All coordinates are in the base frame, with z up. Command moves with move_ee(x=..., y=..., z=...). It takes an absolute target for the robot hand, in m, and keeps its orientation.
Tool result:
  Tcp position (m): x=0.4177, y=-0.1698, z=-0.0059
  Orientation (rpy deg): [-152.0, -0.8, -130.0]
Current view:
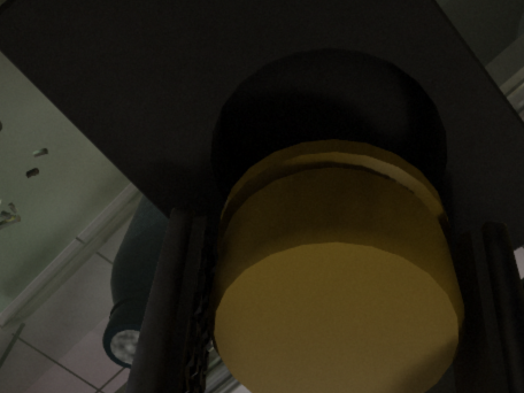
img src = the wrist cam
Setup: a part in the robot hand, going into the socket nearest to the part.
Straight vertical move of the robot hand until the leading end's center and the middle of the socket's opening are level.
move_ee(x=0.4177, y=-0.1698, z=-0.0112)
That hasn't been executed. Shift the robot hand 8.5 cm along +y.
move_ee(x=0.4177, y=-0.0848, z=-0.0059)
